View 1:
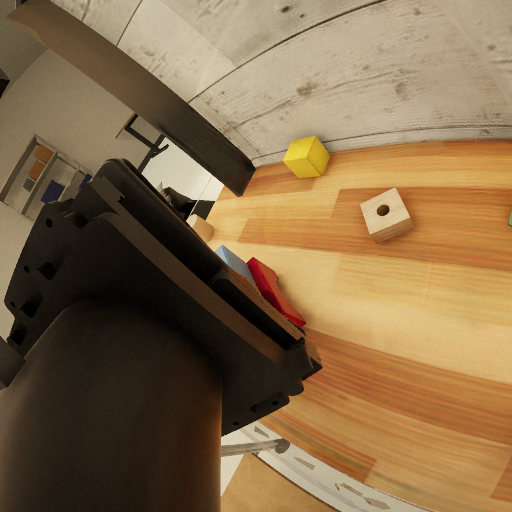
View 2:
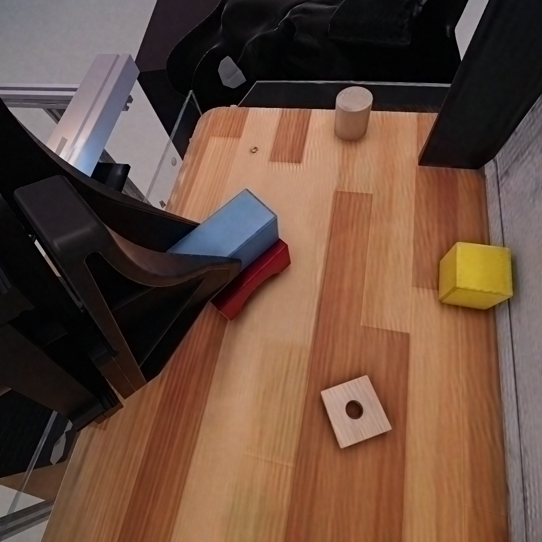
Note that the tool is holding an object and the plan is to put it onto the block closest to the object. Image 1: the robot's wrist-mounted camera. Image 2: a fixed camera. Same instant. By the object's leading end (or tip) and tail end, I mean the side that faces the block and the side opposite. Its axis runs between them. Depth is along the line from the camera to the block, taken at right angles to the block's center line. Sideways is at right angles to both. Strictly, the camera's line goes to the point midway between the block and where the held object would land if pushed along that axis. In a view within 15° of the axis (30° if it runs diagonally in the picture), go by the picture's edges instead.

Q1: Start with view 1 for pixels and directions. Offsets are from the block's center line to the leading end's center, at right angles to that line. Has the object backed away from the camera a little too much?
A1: Yes

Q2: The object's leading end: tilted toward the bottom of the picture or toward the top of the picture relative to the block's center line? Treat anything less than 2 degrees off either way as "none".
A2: down

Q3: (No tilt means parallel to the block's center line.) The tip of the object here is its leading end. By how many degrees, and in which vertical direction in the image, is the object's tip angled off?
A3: 4° down

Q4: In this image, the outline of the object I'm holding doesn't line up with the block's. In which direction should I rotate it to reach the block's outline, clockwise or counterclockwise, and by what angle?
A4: Counterclockwise, 2°.
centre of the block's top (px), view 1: (252, 294)
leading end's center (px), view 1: (243, 300)
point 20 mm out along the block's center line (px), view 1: (232, 284)
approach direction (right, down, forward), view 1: [0.64, 0.43, 0.64]
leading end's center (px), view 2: (231, 254)
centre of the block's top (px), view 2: (239, 262)
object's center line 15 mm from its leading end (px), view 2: (226, 244)
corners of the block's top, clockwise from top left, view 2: (189, 279), (257, 218), (288, 244), (218, 311)
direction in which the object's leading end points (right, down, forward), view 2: [0.07, 0.36, 0.93]
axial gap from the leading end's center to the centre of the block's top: 1.8 mm
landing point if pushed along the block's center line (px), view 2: (231, 255)
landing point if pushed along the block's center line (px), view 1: (245, 301)
